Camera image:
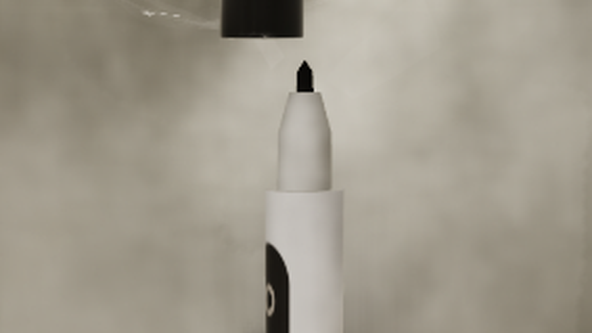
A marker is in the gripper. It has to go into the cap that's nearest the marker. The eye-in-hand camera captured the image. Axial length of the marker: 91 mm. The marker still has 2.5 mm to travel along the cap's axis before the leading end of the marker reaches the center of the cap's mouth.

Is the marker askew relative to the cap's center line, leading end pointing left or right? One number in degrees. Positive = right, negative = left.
-1
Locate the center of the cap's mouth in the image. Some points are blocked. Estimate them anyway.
(261, 38)
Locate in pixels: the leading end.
(304, 59)
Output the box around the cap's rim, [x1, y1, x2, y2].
[231, 37, 292, 38]
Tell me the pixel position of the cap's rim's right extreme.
(292, 38)
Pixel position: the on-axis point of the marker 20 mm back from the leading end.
(304, 220)
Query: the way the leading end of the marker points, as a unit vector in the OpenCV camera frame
[-0.01, -0.98, -0.22]
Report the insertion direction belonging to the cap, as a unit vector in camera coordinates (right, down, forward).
[0.00, -0.97, -0.24]
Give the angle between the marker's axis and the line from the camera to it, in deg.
89
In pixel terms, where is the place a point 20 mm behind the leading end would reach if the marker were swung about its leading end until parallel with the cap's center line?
(302, 220)
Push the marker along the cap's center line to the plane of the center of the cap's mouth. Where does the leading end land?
(305, 38)
